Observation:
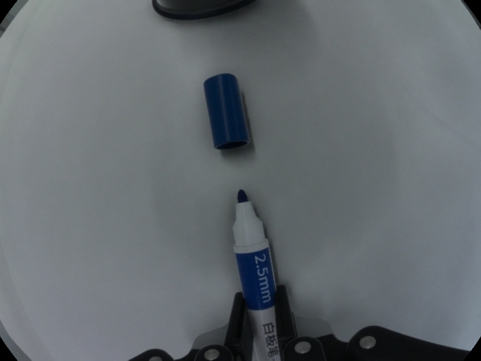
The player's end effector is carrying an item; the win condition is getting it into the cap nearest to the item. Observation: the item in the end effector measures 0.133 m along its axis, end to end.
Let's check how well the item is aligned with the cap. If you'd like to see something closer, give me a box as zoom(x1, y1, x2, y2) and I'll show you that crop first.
zoom(140, 130, 300, 290)
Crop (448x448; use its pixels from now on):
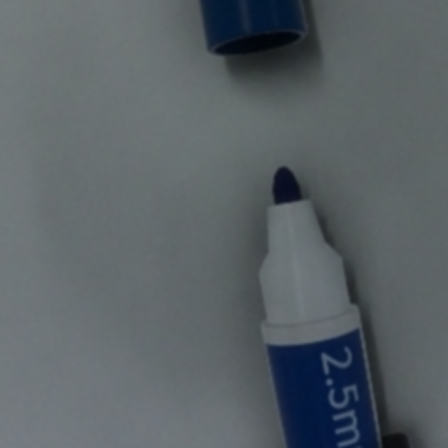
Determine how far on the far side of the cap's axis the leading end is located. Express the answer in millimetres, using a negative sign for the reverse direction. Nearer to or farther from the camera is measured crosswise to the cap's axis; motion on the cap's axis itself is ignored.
1.9
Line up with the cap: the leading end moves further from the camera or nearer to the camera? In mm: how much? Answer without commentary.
1.9 mm nearer
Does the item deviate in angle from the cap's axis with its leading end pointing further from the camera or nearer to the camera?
further
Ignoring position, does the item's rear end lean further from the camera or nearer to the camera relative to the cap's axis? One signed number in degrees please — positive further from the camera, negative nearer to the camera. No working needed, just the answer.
-7
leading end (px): [281, 166]
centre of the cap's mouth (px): [257, 43]
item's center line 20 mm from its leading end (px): [304, 289]
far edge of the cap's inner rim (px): [259, 51]
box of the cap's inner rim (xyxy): [215, 31, 300, 54]
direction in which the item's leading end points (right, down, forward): [-0.18, -0.97, 0.15]
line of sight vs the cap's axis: 79°
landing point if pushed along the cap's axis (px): [259, 45]
